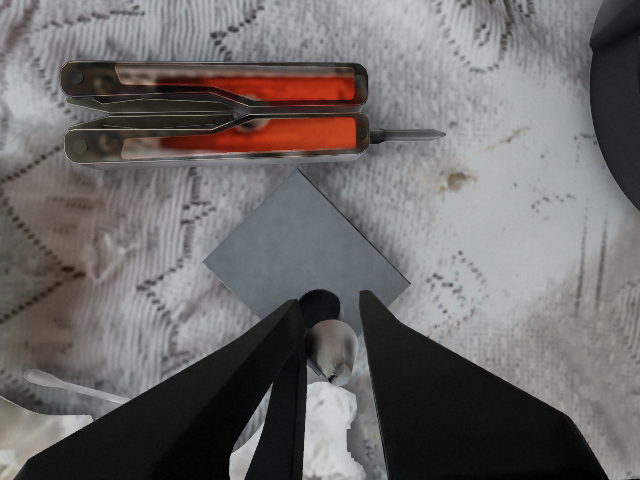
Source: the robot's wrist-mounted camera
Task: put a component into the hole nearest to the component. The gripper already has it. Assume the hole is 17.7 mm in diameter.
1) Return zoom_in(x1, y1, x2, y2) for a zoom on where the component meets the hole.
zoom_in(260, 250, 390, 380)
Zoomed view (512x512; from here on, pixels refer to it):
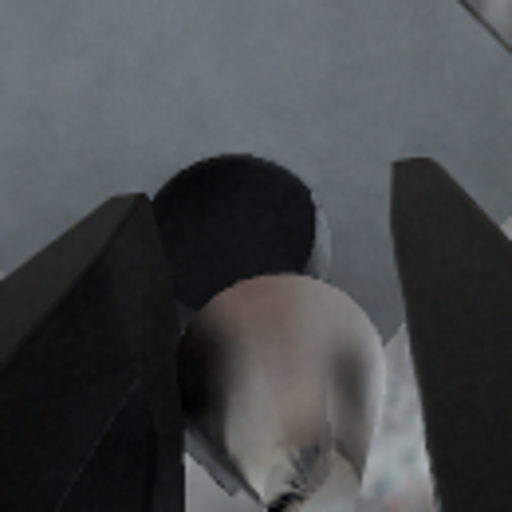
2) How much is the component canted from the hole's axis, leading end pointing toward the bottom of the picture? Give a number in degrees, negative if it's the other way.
-6
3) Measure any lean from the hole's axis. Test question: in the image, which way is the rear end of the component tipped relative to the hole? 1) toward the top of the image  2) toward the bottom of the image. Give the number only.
2
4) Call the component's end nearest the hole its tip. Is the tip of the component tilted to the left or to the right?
The tip is tilted to the left.
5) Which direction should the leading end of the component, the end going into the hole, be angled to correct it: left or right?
right
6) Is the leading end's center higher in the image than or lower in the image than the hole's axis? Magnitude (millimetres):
Lower, 3.1 mm
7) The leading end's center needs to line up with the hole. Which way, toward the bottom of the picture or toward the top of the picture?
Up
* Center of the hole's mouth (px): [234, 250]
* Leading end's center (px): [279, 376]
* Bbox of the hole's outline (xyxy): [137, 154, 330, 346]
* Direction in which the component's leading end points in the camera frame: [-0.10, -0.15, 0.98]
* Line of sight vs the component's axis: 24°
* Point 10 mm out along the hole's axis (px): [241, 276]
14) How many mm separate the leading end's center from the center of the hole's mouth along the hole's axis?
Hard to tell from nearly end-on: about 25 to 41 mm. A side view would settle it.
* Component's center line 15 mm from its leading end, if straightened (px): [299, 445]
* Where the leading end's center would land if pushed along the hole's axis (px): [251, 284]
